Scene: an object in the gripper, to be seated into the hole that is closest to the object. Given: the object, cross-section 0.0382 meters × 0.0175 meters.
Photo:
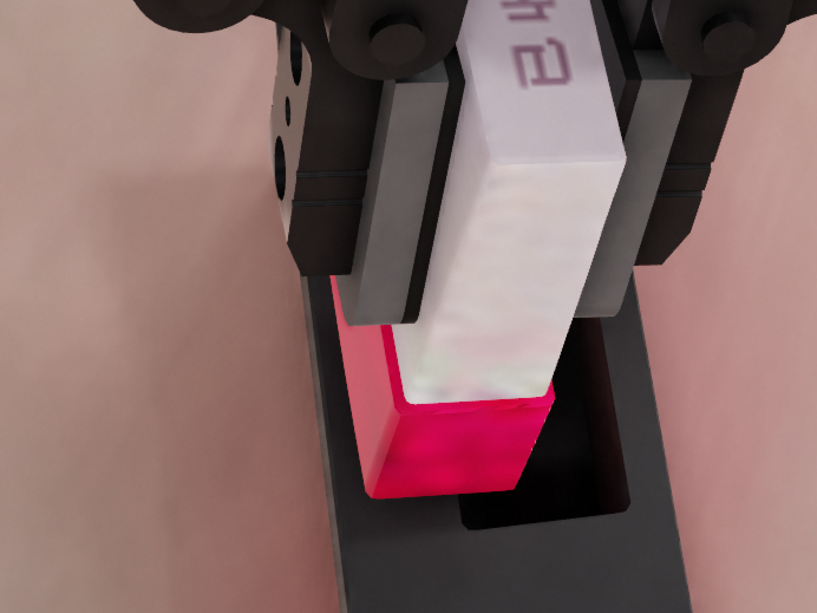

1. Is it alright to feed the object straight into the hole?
Not yet. Tilt the object's top 9.5° left and 2.7° to the near side, pivoting on its lower end. Shift the object 12.4 mm right and 2.5 mm to the far side. Then slide it straight in.
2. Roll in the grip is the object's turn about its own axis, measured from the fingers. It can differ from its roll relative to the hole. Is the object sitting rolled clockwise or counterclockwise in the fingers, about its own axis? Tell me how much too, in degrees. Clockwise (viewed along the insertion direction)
counterclockwise, 0.5°
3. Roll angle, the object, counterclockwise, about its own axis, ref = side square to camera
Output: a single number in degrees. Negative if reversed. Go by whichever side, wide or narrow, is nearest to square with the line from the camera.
25.5
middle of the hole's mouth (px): [523, 364]
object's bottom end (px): [416, 346]
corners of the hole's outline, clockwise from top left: [419, 224], [581, 207], [632, 512], [462, 531]
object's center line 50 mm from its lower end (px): [500, 104]
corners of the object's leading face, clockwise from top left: [317, 205], [464, 200], [518, 491], [364, 501]
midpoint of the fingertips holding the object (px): [475, 210]
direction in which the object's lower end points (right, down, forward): [-0.24, 0.46, 0.85]
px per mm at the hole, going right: 8.6
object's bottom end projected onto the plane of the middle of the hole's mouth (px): [416, 380]
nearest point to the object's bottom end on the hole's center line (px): [526, 330]
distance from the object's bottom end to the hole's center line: 12.7 mm
